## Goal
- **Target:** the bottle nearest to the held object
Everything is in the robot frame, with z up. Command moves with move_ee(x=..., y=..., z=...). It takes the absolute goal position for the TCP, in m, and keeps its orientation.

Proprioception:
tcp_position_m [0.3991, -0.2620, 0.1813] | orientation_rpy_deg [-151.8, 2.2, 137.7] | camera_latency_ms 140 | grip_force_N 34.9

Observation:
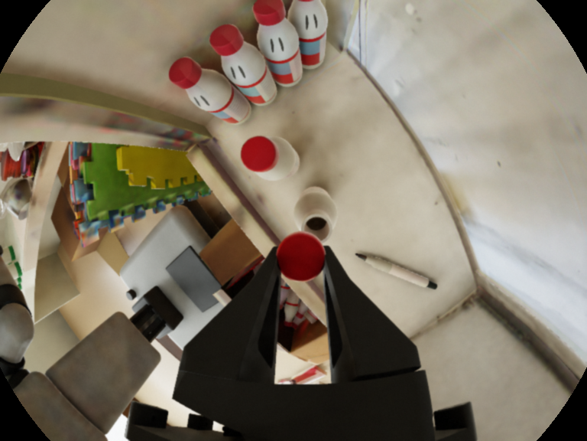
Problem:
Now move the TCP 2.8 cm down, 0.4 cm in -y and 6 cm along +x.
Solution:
move_ee(x=0.4591, y=-0.2660, z=0.1533)
